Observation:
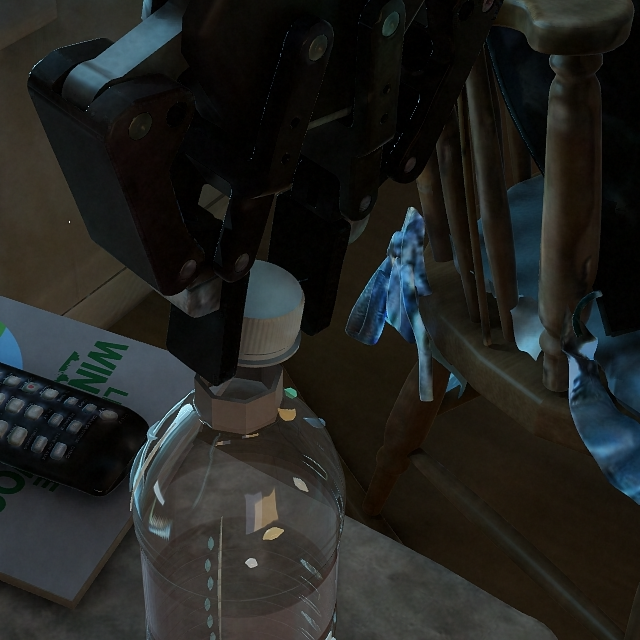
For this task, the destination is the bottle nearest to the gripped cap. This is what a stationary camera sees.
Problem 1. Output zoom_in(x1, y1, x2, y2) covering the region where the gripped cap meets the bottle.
zoom_in(200, 260, 370, 430)
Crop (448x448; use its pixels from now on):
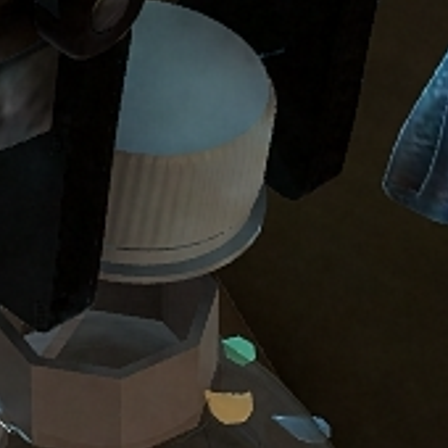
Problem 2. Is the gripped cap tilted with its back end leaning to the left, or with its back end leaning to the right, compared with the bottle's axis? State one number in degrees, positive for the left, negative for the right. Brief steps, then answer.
Bottom at [122, 190]
10 mm back along its center line: [134, 116]
If it were straight, that would be at [122, 118]
The difference has a component of 12.5 px to the right
At about 9.64 px/mm, that's 12.5 / 9.64 = 1.3 mm
Its back end leans asin(1.3 / 10) = 7° that way, so its bottom points to the left
Answer: -7
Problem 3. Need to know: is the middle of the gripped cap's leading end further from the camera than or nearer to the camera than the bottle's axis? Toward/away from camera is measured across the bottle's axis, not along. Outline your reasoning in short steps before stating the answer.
Bottom at [122, 190], bottle at [102, 297]
Gap along the axis ≈ 5.1 mm
Pushed straight on, it lands at [122, 226]
Its miss has a component of 71.0 px further from the camera
Scale that way ≈ 6.41 px/mm
Offset = 71.0 / 6.41 = 11.1 mm
Answer: Further
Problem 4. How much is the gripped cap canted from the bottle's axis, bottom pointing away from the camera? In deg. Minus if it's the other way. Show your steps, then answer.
Bottom at [122, 190]
10 mm back along its center line: [134, 116]
If it were straight, that would be at [122, 118]
The difference has a component of 2.6 px further from the camera
At about 6.2 px/mm, that's 2.6 / 6.2 = 0.4 mm
Its back end leans asin(0.4 / 10) = 2° that way, so its bottom points nearer to the camera
Answer: -2
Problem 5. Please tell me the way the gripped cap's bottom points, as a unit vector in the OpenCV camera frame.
[-0.16, 0.78, 0.61]
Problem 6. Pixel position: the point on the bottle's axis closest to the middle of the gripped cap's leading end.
[102, 261]
